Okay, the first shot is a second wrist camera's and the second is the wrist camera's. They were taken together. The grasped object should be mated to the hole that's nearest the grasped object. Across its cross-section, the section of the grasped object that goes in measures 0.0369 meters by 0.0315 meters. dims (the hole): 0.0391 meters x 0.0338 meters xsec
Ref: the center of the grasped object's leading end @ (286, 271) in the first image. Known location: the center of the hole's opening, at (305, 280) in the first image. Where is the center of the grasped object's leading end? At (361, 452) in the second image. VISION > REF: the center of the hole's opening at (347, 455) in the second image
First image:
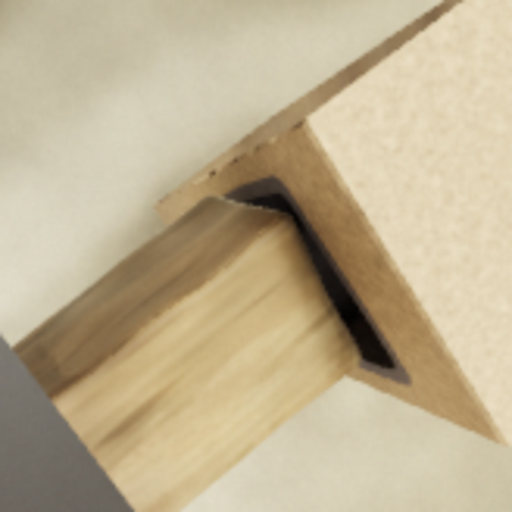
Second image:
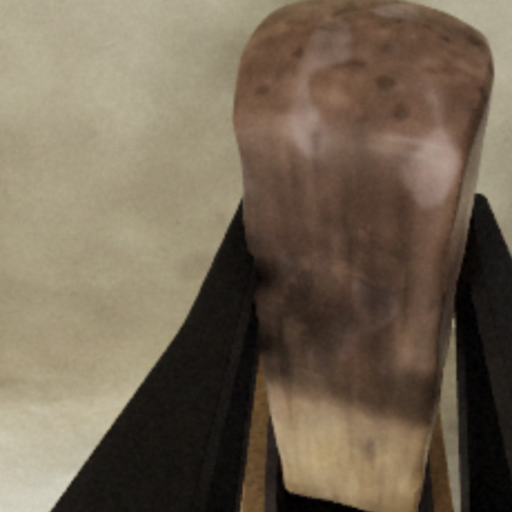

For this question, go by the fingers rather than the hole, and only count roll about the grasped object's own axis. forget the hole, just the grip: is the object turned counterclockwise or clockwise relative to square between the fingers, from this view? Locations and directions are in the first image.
clockwise
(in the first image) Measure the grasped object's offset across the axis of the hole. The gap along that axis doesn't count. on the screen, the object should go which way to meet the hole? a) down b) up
a
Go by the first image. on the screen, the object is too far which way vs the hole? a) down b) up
b
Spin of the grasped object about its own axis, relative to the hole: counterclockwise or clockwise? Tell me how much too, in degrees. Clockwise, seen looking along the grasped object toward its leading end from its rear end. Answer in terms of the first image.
Clockwise, 18 deg
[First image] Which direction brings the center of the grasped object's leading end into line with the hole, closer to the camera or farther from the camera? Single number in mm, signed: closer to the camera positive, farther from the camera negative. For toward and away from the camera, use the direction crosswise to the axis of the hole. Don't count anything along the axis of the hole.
-1
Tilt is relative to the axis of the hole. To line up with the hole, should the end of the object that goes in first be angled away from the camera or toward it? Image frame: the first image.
toward
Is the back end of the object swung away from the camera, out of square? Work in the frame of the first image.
No
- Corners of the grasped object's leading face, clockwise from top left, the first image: (209, 187), (294, 208), (370, 362), (281, 313)
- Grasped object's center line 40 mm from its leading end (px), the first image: (127, 398)
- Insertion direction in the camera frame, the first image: [0.80, -0.60, 0.00]
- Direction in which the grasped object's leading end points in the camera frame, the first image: [0.78, -0.62, 0.05]
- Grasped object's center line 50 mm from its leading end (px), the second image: (362, 366)
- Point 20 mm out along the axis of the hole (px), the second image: (348, 421)
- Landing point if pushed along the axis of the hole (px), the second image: (361, 455)
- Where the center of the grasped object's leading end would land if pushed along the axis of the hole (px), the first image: (295, 265)
